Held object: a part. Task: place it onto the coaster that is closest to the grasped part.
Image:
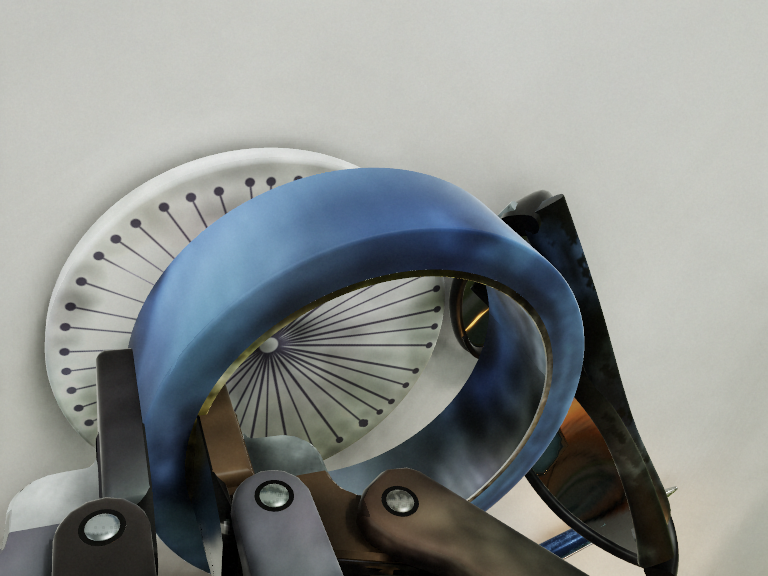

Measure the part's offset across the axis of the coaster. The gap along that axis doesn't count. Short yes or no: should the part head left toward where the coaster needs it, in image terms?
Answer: Yes
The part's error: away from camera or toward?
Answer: Toward the camera.
